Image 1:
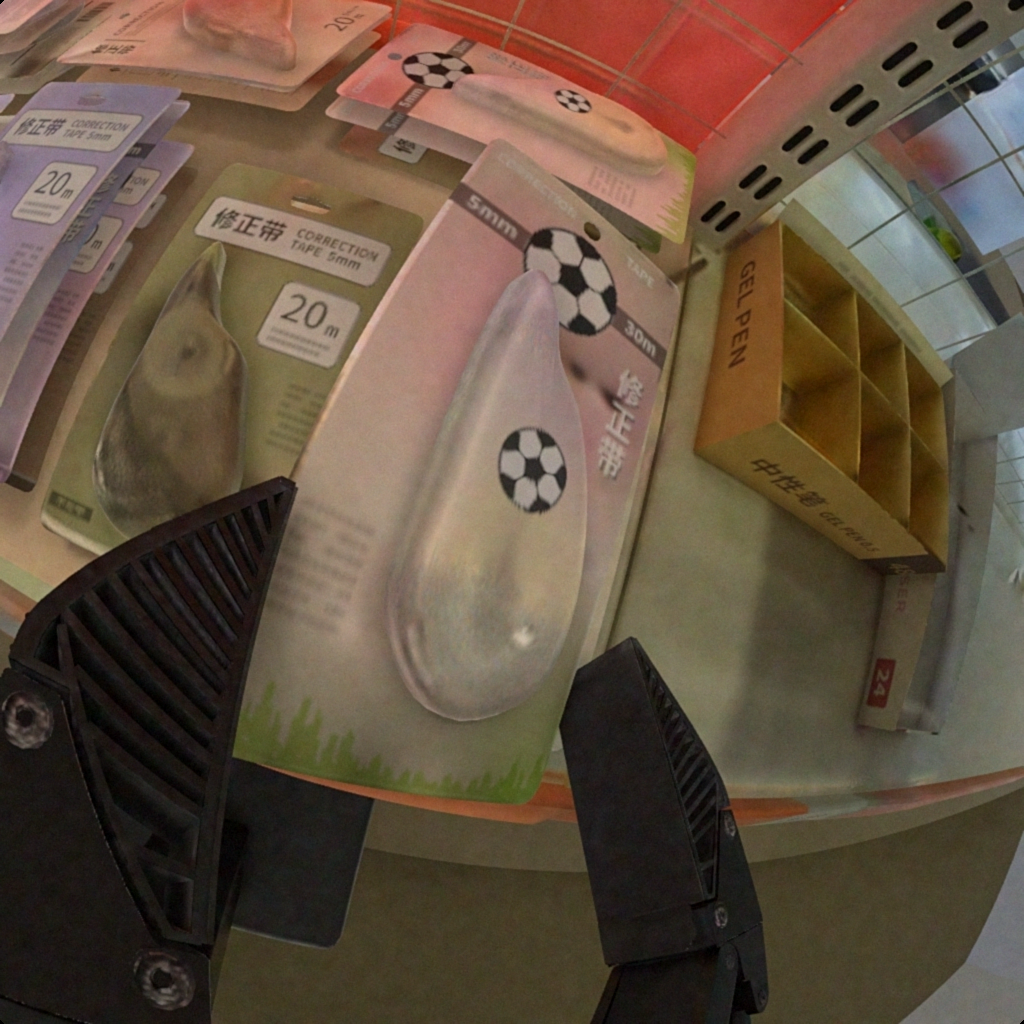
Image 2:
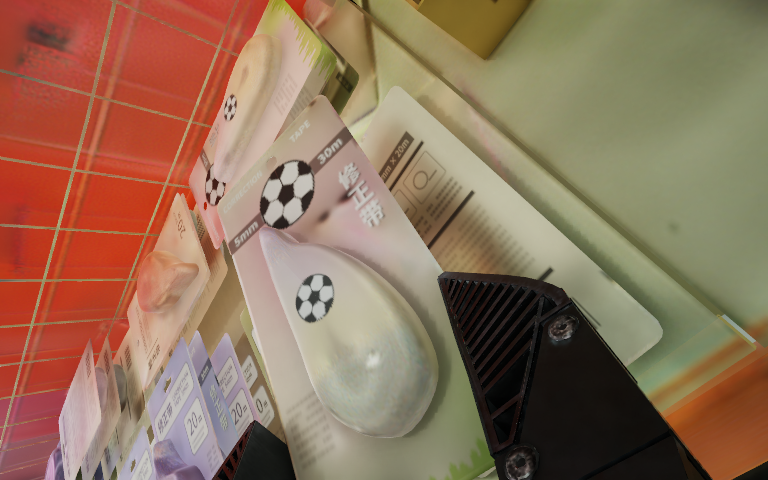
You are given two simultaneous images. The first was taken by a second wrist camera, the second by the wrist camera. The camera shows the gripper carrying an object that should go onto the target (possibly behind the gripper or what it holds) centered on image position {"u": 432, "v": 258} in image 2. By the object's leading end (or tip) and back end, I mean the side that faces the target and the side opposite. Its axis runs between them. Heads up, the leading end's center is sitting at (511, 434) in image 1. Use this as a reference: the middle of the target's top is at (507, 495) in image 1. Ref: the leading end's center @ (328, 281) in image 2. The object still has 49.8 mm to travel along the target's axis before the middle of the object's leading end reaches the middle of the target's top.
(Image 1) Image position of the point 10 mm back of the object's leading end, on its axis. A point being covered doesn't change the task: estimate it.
(538, 426)
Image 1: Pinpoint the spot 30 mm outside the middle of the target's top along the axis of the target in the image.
(541, 479)
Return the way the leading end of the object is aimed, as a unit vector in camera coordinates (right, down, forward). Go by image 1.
[-0.58, 0.05, 0.81]
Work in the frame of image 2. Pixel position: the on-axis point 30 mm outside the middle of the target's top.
(387, 255)
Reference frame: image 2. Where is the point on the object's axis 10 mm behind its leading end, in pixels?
(311, 275)
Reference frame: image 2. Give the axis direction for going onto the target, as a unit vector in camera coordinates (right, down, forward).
[0.68, 0.06, 0.73]
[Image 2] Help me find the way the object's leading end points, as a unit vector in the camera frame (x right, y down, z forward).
[0.52, 0.30, 0.80]
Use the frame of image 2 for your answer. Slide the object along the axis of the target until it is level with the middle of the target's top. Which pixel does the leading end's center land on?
(410, 281)
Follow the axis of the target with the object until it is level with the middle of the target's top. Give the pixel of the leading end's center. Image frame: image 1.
(462, 474)
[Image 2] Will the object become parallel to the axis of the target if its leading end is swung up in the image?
Yes
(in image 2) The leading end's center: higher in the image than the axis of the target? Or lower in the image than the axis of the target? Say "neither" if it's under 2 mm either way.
Lower
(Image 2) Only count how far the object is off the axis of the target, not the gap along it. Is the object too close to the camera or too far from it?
Too far
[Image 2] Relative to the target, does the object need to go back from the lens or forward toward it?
Forward toward the lens, 12.4 mm.
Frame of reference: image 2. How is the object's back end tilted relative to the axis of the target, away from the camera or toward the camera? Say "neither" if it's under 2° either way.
Toward
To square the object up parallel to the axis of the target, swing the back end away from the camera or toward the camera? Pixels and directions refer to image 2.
Away
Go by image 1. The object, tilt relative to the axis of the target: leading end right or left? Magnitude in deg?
Left, 17.0°
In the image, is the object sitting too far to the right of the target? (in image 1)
No
